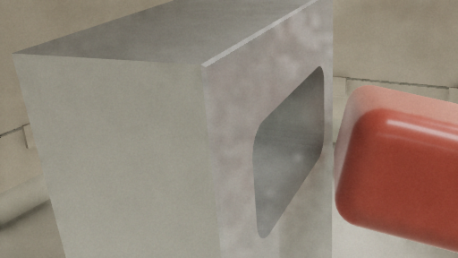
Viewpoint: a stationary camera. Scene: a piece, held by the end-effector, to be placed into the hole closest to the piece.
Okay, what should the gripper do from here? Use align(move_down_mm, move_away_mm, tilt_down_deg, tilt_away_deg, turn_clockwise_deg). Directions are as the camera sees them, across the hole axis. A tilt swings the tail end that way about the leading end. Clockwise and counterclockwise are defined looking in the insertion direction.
align(2.8, -11.5, -6, -17, -13)

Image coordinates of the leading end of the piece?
[341, 140]

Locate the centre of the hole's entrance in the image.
[295, 143]

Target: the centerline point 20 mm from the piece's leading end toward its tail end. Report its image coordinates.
[402, 155]

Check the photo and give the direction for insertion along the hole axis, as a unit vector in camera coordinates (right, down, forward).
[-0.89, -0.11, 0.43]

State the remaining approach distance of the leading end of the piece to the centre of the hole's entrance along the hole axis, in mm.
12.1 mm

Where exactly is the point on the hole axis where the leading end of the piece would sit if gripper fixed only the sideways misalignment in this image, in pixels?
[332, 148]

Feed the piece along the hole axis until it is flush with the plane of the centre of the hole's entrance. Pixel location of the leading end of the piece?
[306, 136]

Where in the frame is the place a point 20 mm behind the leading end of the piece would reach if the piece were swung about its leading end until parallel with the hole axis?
[404, 148]
